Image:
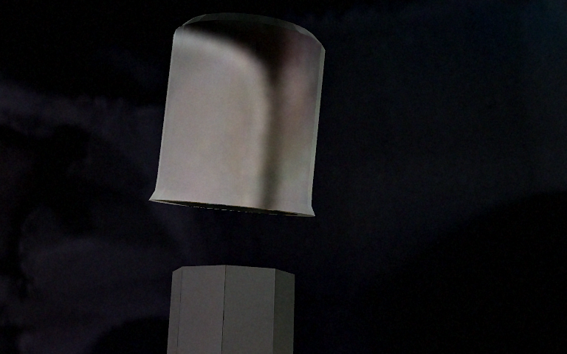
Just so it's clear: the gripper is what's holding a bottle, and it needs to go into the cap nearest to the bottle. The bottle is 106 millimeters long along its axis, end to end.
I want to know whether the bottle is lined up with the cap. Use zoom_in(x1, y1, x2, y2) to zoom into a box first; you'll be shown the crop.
zoom_in(80, 64, 370, 354)
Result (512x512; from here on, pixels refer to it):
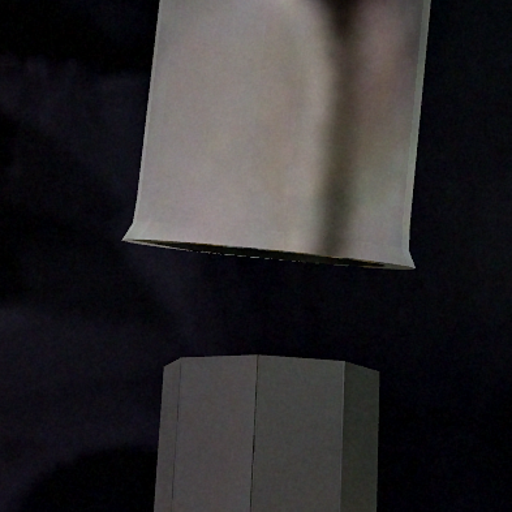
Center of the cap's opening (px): [270, 255]
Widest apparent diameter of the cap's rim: 232 px
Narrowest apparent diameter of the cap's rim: 8 px
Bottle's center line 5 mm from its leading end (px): [269, 430]
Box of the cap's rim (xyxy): [153, 242, 384, 266]
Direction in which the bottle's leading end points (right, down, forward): [0.02, -0.96, 0.27]
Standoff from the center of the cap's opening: 9 mm
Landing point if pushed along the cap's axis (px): [282, 256]
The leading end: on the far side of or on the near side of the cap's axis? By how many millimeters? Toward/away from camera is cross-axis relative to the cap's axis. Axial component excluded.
Can't tell exactly from this view: probably between 4 mm to the near side and 10 mm to the far side. A closer look or another angle would help.
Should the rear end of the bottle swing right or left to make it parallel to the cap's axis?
Left
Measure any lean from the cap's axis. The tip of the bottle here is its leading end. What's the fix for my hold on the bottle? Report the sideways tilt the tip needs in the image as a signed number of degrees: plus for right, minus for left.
4°
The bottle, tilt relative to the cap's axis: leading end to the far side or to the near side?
Far side
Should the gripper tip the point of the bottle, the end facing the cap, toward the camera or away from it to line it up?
Toward the camera
